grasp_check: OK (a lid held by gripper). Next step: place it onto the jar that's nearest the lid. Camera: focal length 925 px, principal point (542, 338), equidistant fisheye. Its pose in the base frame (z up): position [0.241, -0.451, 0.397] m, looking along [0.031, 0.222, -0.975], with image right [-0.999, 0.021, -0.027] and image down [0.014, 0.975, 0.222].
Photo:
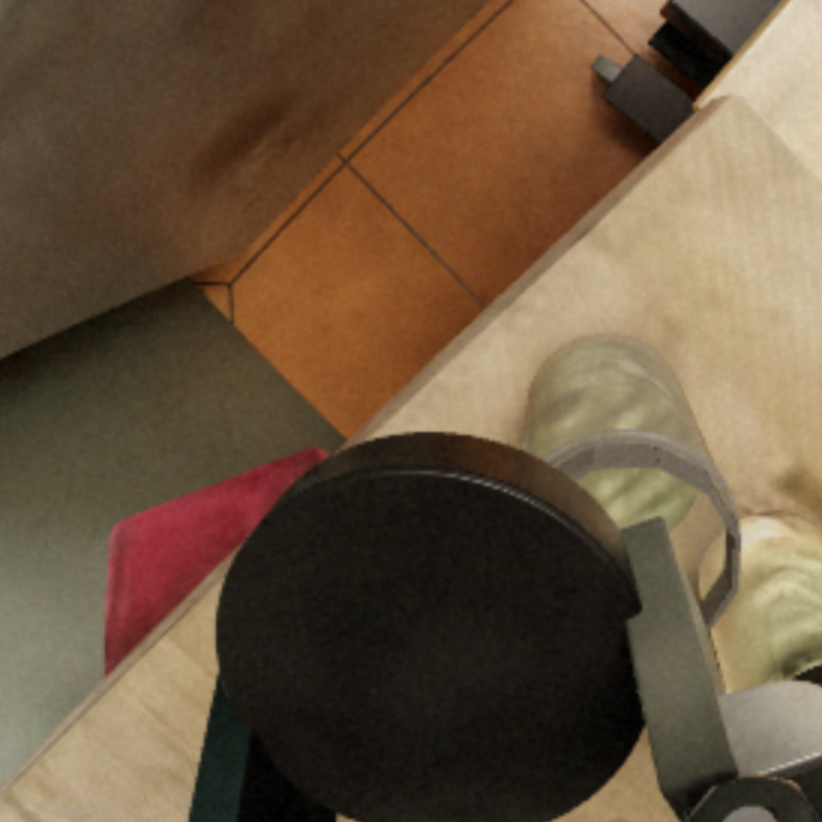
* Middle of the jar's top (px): (626, 569)
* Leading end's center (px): (442, 625)
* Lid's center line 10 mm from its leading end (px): (430, 667)
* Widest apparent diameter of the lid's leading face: 406 px
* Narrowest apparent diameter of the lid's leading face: 346 px
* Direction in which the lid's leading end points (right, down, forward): [0.04, -0.20, 0.98]
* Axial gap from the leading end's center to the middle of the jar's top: 56.5 mm
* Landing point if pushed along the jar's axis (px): (482, 465)
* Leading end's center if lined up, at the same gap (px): (649, 758)
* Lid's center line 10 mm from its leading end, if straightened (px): (431, 669)
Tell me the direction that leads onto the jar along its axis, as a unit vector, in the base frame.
[0.00, 0.00, -1.00]
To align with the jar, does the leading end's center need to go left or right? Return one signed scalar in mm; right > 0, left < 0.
26.9
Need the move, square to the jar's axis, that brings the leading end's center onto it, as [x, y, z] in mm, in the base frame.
[-25.9, 21.1, 0.0]
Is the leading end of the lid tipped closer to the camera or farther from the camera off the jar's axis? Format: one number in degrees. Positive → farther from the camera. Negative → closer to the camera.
1
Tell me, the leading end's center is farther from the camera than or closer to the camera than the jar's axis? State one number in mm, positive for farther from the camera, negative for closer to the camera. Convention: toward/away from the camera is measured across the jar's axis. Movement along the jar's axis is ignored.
-19.9
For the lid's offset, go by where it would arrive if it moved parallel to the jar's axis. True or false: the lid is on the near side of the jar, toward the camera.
True
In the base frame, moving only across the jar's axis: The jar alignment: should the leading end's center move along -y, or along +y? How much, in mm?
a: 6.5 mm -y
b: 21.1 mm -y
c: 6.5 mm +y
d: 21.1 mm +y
d
